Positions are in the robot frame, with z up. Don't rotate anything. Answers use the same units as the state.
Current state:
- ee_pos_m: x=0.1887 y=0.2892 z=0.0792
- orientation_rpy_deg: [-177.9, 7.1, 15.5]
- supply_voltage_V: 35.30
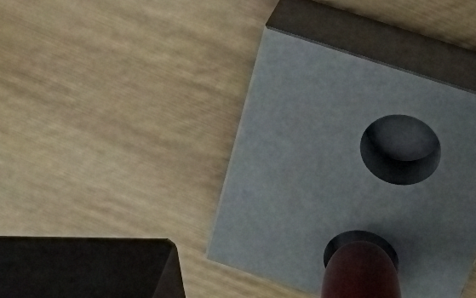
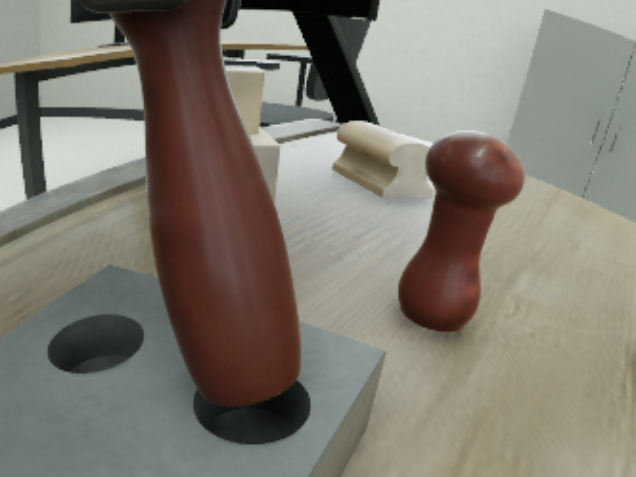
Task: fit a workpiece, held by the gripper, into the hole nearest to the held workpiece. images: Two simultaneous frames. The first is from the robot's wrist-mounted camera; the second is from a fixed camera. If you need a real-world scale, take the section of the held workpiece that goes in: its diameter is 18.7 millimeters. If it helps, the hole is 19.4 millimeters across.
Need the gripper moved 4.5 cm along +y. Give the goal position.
x=0.1887 y=0.3342 z=0.0792
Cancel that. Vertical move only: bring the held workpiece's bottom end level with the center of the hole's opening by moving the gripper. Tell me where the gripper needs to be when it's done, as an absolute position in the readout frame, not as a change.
x=0.1887 y=0.2892 z=0.0751
